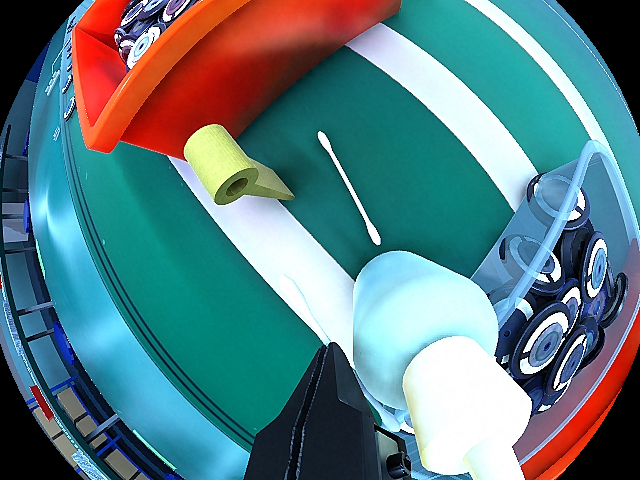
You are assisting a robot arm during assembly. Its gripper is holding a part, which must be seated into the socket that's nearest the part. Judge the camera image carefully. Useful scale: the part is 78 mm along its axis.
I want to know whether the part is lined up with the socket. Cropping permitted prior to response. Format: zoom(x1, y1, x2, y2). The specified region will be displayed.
zoom(190, 130, 420, 360)
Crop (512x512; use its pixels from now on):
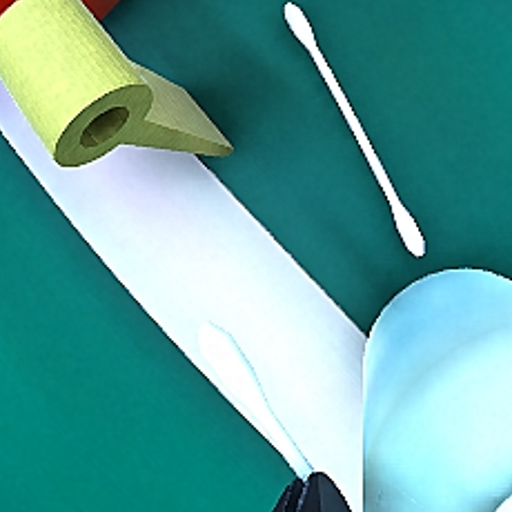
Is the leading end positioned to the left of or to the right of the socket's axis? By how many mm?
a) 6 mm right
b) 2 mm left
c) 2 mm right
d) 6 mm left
d
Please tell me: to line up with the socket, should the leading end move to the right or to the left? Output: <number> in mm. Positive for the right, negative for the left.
6
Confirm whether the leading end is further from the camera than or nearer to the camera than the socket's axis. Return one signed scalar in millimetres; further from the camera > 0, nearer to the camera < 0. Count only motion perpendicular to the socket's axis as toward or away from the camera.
-3
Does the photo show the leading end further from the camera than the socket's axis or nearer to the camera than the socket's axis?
nearer
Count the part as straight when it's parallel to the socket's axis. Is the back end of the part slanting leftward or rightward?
It slants leftward.
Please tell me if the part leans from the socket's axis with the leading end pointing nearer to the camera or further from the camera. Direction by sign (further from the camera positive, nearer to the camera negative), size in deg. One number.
-1
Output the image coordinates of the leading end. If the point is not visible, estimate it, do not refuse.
(203, 324)
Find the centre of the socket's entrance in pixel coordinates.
(104, 127)
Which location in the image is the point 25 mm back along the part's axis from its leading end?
(302, 467)
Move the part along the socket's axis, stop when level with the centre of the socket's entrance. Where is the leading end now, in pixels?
(68, 146)
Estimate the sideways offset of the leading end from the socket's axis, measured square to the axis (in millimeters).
7 mm
